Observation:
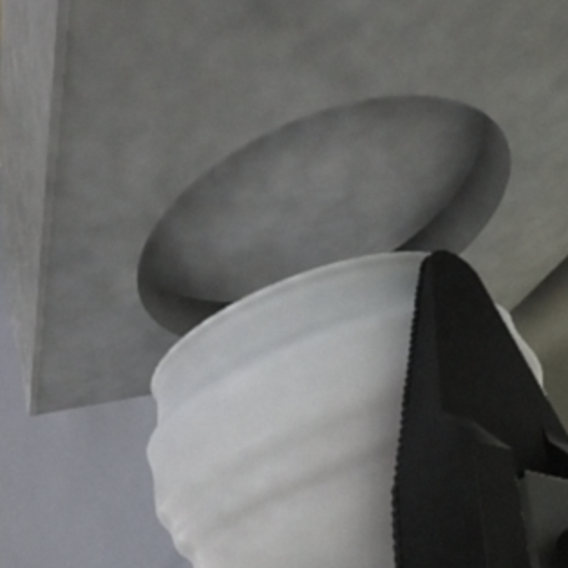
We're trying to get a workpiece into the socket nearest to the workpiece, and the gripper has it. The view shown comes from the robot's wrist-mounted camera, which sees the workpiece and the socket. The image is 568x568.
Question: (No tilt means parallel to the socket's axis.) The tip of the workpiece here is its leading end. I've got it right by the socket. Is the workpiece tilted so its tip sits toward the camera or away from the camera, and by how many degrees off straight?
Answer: Tip toward the camera, 4°
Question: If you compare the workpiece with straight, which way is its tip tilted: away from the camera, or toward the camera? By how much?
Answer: Toward the camera, 4 degrees
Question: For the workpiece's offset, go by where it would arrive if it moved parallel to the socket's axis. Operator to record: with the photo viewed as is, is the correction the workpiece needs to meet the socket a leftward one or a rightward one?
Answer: Rightward
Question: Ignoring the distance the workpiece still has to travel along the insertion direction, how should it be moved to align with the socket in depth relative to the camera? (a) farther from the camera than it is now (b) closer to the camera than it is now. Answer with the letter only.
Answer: b
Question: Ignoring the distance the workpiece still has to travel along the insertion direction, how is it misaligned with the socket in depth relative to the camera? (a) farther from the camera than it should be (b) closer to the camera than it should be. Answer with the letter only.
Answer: a
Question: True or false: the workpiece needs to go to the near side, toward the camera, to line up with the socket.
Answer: True
